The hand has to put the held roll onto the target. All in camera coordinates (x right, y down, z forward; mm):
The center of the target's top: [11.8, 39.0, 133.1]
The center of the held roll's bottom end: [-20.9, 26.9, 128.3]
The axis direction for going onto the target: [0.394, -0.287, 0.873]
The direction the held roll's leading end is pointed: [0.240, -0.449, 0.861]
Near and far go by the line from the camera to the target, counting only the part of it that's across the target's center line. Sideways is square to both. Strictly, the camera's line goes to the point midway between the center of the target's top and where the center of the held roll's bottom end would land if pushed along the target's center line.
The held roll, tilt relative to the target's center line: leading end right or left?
Left
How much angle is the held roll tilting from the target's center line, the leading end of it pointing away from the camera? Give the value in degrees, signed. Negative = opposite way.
-3
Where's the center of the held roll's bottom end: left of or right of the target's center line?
Left
